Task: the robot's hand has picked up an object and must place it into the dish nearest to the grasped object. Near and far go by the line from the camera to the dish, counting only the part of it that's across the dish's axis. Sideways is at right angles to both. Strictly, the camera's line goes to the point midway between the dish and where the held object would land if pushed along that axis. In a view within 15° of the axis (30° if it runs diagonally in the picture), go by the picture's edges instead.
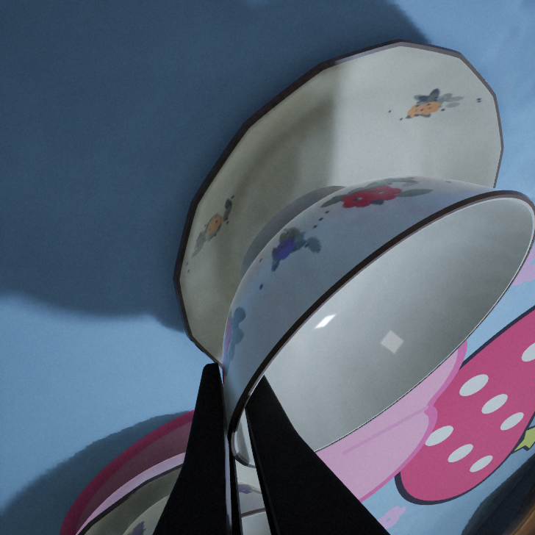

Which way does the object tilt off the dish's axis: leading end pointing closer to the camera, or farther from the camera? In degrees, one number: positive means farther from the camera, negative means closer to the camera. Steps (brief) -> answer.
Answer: Leading end at (303, 246)
30 mm back along its center line: (373, 325)
If it were straight, that would be at (368, 315)
The difference has a component of 13.1 px farther from the camera
At about 2.24 px/mm, that's 13.1 / 2.24 = 5.8 mm
Its rear end leans asin(5.8 / 30) = 11° that way, so its leading end points closer to the camera
Final answer: -11
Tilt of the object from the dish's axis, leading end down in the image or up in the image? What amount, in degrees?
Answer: Up, 2°
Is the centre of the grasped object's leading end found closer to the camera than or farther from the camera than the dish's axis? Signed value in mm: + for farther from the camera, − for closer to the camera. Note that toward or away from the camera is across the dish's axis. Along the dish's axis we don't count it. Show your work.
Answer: Leading end at (303, 246), dish at (355, 237)
Gap along the axis ≈ 7.2 mm
Pushed straight in, it lands at (289, 231)
Its miss has a component of 50.8 px closer to the camera
Scale that way ≈ 2.26 px/mm
Offset = 50.8 / 2.26 = 22.5 mm
Final answer: -22.5
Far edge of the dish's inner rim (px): (420, 306)
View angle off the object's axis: 60°
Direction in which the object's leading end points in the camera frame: [-0.56, -0.67, 0.48]
